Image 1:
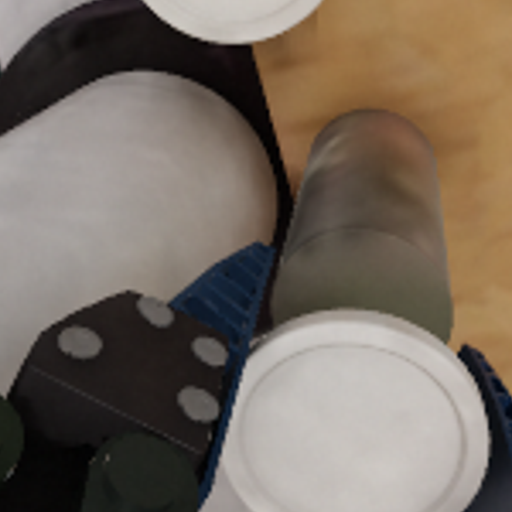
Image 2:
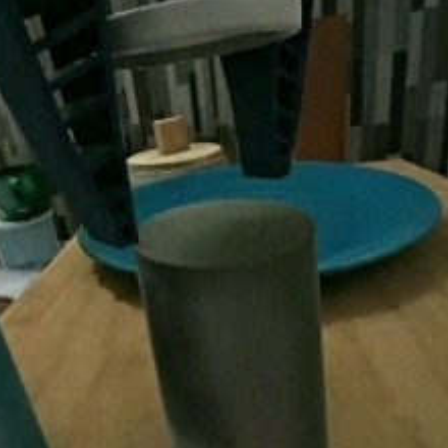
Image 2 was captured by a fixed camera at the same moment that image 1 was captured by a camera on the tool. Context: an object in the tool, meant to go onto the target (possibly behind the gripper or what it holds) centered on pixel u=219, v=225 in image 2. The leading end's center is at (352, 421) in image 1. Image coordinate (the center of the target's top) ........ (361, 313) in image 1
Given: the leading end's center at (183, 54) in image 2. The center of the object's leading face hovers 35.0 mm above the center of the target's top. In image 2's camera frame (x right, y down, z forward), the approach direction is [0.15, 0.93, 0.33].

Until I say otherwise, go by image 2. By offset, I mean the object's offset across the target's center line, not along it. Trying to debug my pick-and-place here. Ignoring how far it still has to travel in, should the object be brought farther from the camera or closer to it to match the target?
Closer

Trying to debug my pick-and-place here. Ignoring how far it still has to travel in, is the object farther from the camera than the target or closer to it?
Farther

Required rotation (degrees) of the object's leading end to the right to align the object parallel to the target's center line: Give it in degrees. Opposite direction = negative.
0

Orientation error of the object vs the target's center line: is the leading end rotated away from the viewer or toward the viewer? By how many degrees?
1 degree toward
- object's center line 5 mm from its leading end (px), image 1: (350, 445)
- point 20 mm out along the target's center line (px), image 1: (355, 378)
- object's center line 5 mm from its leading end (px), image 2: (180, 25)
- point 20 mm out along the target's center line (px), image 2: (209, 132)
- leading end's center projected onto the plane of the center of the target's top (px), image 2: (203, 224)
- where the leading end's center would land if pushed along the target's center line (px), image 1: (363, 298)

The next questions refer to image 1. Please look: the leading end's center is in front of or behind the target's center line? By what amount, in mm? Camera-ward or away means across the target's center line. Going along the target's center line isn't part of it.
3.6 mm in front

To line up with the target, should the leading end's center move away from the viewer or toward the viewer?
away
